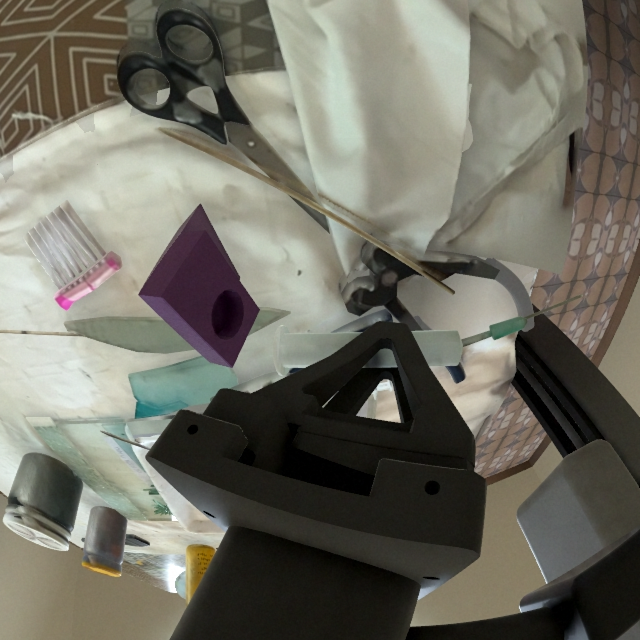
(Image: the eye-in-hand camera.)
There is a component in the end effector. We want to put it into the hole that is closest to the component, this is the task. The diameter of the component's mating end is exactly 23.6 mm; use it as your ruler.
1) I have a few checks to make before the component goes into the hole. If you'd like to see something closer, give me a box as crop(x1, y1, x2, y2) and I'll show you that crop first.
crop(110, 110, 490, 490)
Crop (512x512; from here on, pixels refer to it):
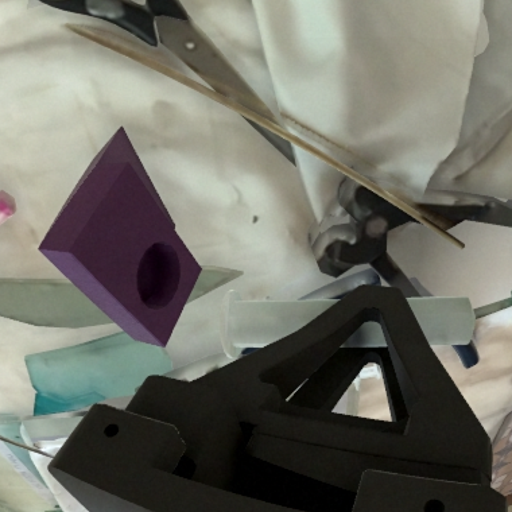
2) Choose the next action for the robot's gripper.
Tilt the component's rear end 9 degrees down in the image and 11 degrees toward the camera, pivoting on its leading end. Move the component 12.9 mm up in the image and 8.5 mm toward the camera. Then slide it straight in.
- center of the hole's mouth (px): (159, 275)
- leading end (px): (230, 324)
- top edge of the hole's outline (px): (165, 242)
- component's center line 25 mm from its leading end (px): (301, 323)
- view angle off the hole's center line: 50 degrees
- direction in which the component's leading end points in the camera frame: [-0.98, 0.03, 0.21]
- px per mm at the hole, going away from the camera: 1.7
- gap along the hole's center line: 28.2 mm
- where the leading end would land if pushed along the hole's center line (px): (167, 312)
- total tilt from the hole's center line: 14 degrees
